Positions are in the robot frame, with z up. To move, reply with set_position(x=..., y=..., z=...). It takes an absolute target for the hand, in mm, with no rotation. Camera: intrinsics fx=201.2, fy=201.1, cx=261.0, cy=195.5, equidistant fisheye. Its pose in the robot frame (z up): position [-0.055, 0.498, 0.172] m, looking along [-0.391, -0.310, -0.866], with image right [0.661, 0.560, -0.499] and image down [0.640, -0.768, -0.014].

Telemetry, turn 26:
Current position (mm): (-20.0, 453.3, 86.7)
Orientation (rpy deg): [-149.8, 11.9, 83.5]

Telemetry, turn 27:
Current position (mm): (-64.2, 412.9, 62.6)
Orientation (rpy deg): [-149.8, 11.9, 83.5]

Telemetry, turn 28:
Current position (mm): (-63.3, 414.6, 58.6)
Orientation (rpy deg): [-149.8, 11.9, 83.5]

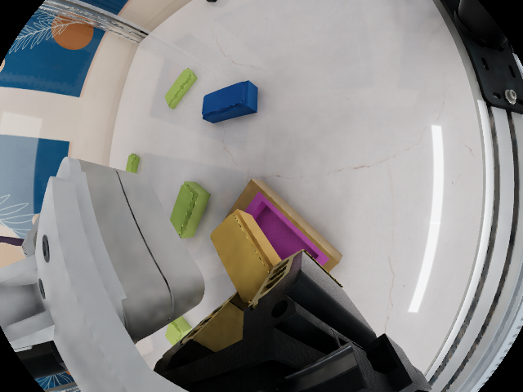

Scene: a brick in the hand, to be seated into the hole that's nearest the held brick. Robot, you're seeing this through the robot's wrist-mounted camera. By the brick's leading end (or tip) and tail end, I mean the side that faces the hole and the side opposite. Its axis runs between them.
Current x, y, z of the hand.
(-63.3, 414.6, 58.6)

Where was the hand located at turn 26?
(-20.0, 453.3, 86.7)

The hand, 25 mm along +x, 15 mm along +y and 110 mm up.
set_position(x=-38.3, y=429.6, z=168.6)

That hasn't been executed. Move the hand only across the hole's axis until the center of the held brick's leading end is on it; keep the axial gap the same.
set_position(x=-65.9, y=423.8, z=58.6)
